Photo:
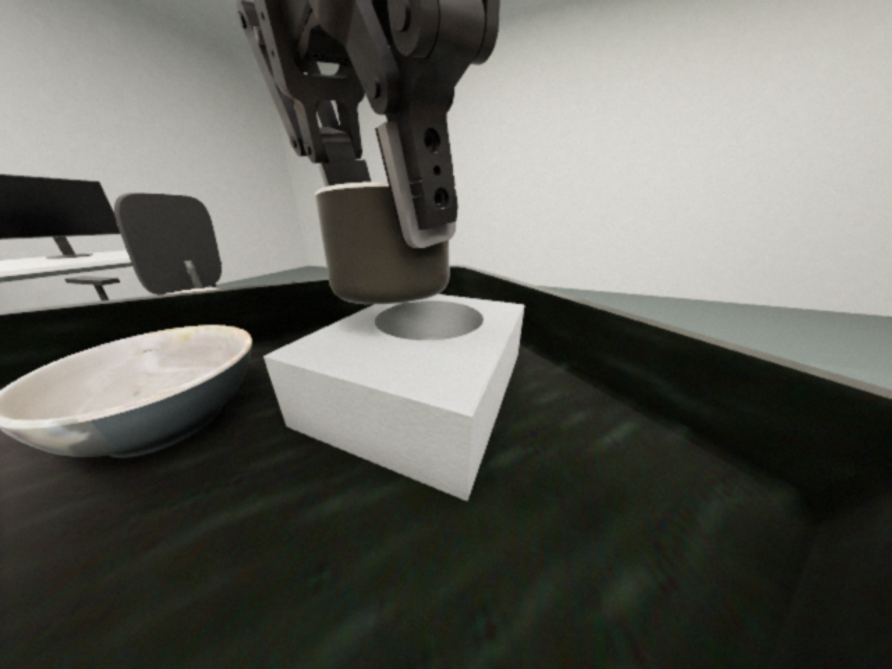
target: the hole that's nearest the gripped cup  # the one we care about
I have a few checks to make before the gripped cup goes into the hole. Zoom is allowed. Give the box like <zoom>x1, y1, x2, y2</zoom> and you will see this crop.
<zoom>180, 110, 550, 480</zoom>
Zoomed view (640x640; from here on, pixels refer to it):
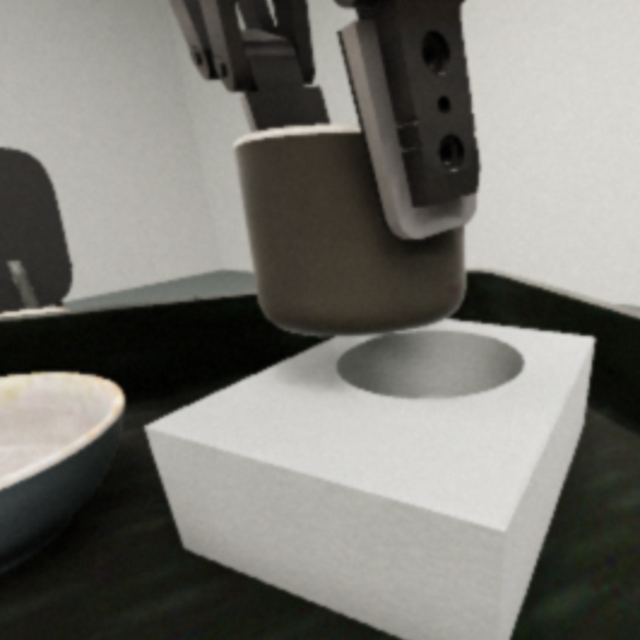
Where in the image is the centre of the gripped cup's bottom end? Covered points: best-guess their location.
(368, 317)
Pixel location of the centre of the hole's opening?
(431, 358)
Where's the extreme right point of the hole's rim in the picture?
(522, 354)
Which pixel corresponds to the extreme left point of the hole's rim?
(336, 362)
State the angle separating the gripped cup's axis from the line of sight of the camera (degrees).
79 degrees
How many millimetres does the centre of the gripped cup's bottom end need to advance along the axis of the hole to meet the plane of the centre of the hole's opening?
14 mm
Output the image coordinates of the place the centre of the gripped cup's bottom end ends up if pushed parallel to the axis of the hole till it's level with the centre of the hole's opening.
(372, 363)
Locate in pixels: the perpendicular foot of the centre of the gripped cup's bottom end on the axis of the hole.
(430, 313)
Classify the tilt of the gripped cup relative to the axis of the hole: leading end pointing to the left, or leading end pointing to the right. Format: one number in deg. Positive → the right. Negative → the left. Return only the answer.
1
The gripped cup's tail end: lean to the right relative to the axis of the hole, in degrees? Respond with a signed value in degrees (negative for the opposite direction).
-1
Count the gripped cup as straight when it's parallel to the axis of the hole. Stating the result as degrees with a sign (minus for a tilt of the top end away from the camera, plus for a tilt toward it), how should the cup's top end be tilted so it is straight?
+4°
